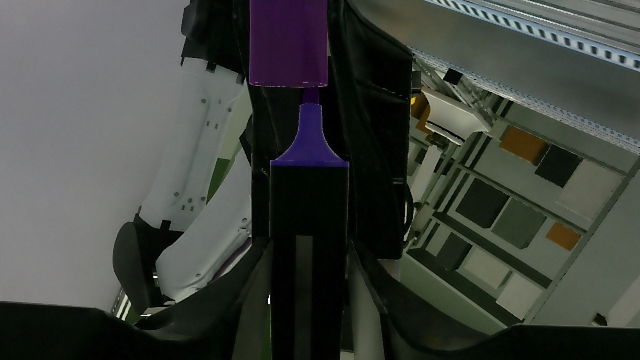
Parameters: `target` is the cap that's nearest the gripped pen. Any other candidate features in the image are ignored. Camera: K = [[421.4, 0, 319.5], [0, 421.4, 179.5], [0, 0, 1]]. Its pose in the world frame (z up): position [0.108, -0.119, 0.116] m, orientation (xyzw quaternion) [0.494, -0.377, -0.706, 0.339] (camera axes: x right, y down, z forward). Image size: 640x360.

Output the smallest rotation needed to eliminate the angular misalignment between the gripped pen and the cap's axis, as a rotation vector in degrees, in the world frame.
[-1, -4, -2]
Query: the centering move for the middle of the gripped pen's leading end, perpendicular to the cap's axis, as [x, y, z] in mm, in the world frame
[2.8, 6.7, 3.3]
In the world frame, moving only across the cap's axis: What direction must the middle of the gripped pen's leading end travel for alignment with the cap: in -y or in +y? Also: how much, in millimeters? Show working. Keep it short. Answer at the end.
Move right ≈ -7.9 mm, along [-0.33, -0.85, -0.42]
Move away from the camera ≈ -0.2 mm, along [-0.94, 0.29, 0.15]
y: -7.9 × -0.85 + -0.2 × 0.29 = 6.7 mm
Answer: +y, 6.7 mm
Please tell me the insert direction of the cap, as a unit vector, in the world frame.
[0.00, 0.45, -0.90]
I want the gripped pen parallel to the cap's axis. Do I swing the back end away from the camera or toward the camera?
Away
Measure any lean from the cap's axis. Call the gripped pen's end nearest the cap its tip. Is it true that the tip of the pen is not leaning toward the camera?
Yes
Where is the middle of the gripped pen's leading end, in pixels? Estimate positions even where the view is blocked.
[311, 86]
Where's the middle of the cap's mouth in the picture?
[288, 84]
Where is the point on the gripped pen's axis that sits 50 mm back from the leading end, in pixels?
[308, 229]
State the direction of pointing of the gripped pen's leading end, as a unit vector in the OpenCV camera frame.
[0.02, -1.00, -0.04]
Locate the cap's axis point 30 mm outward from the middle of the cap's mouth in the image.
[287, 171]
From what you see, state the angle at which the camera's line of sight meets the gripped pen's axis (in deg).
80 deg
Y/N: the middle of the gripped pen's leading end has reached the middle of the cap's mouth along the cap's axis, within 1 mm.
Yes
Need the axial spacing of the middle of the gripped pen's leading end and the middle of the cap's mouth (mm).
0.3 mm
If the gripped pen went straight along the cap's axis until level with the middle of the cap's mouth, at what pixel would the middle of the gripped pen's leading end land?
[311, 85]
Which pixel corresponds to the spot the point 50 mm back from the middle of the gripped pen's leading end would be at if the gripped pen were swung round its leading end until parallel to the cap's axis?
[309, 227]
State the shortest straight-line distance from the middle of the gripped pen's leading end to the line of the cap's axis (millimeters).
7.9 mm
